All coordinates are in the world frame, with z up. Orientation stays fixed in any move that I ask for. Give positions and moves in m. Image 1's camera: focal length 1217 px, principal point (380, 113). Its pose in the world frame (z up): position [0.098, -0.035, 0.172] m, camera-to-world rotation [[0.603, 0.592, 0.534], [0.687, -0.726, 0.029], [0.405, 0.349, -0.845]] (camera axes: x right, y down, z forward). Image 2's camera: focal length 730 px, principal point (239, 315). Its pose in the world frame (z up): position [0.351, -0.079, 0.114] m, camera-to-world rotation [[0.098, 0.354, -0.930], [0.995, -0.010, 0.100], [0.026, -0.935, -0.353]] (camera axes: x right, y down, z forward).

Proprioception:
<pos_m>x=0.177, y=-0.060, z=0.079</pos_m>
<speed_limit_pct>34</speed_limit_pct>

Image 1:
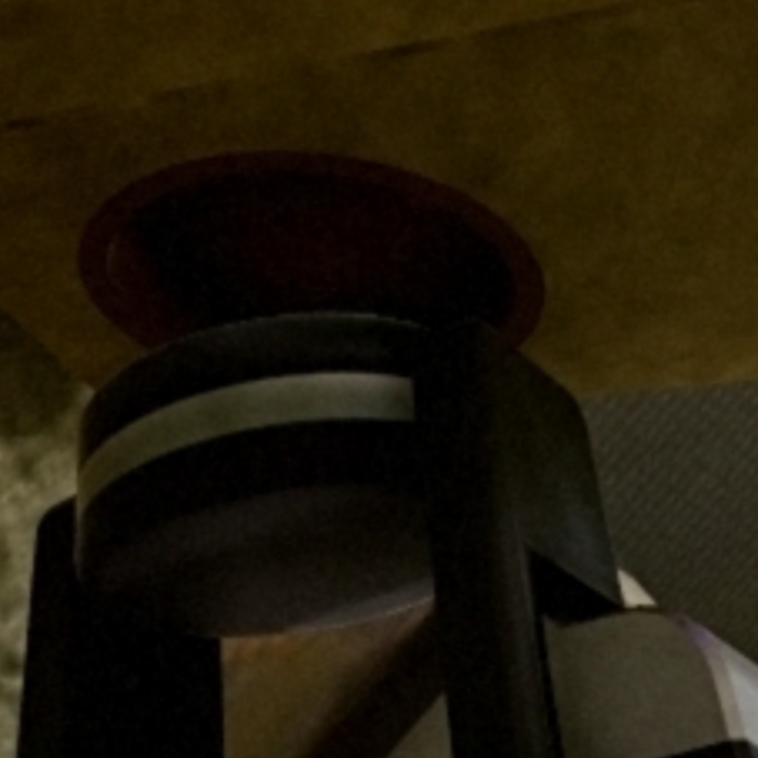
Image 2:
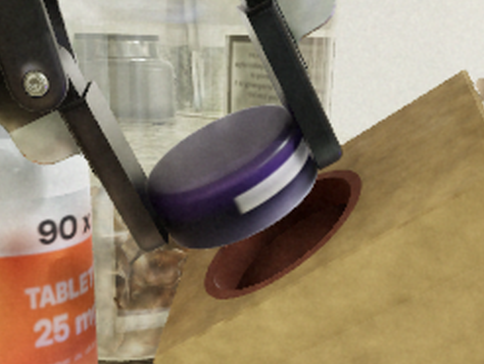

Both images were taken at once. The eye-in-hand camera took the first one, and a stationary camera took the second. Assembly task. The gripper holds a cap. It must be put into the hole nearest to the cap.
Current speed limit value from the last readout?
34%
